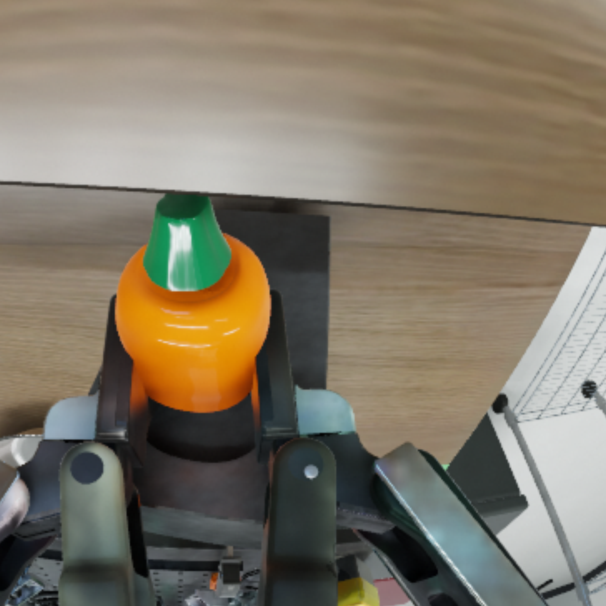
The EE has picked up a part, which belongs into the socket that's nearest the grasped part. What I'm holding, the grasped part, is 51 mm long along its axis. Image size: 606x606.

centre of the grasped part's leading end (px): [197, 359]
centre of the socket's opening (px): [205, 407]
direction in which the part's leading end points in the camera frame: [0.01, 0.71, 0.70]
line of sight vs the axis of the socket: 37°
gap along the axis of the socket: 17.1 mm

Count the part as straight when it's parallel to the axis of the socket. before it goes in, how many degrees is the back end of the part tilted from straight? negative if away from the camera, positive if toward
+12°

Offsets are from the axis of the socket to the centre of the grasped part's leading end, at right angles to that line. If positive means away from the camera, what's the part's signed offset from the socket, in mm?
+2.8 mm

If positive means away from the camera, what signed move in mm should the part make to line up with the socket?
-2.8 mm
